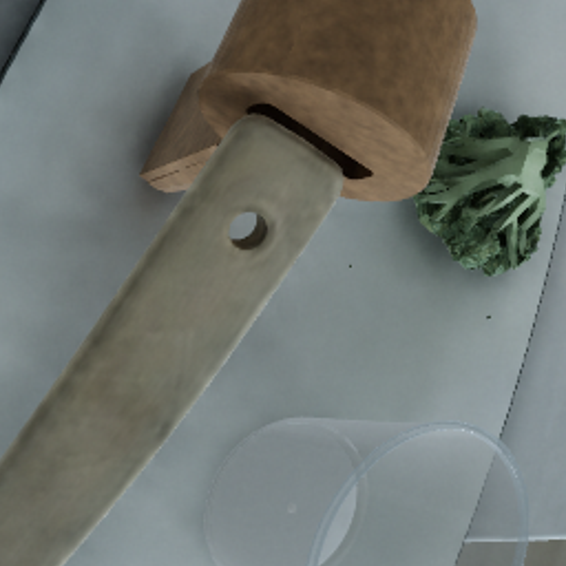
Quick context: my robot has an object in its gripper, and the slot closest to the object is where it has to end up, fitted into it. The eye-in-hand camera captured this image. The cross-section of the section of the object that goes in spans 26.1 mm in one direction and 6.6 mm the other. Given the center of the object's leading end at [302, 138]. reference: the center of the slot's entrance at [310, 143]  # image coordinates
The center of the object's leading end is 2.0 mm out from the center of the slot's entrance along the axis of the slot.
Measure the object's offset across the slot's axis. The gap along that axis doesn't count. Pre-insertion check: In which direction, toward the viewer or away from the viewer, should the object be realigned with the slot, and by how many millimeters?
Away from the viewer, 5.6 mm

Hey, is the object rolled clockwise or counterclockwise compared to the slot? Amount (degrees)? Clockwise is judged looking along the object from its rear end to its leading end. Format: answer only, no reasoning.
0.7° clockwise

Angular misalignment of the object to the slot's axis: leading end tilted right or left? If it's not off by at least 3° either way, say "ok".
right

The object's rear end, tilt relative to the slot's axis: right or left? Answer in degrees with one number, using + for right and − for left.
-10.6

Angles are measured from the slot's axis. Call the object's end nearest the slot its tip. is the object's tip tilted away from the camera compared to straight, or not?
no

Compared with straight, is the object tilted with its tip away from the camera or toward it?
It's tilted with its tip toward the camera.
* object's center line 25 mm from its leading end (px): [229, 246]
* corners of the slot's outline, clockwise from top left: [240, 109], [265, 100], [378, 175], [350, 181]
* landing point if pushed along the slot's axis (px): [306, 129]
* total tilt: 24.0°
